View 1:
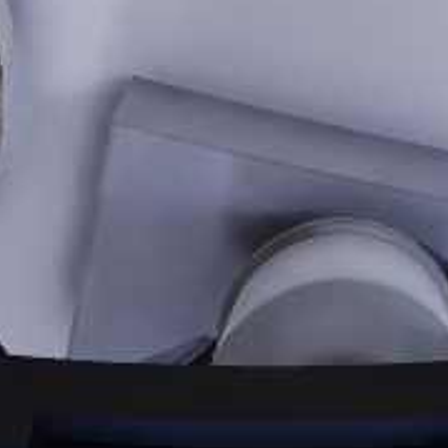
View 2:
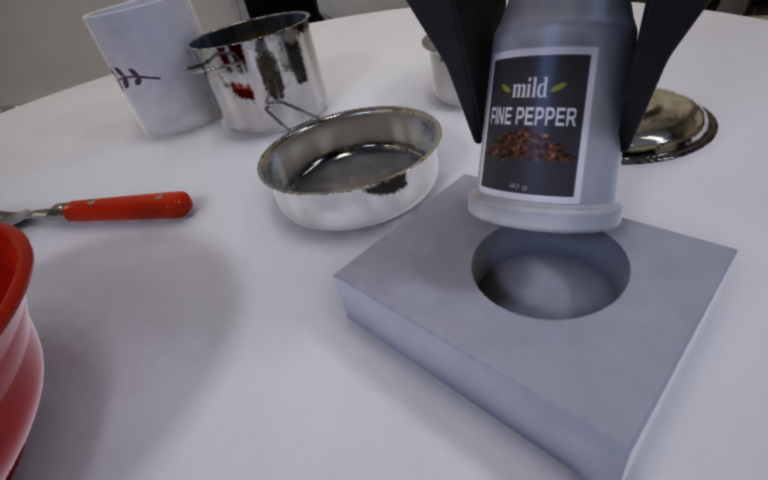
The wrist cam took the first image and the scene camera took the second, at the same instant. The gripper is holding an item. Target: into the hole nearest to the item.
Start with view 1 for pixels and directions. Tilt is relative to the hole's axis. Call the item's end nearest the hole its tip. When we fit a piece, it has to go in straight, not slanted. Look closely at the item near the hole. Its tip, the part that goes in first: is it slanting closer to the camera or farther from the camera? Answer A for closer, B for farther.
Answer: B

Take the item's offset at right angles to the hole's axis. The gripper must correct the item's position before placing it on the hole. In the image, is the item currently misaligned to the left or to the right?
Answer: To the left

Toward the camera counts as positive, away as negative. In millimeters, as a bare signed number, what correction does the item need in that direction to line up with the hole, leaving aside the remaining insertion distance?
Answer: -8

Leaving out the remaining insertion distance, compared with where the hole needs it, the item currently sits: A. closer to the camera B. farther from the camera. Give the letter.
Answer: A
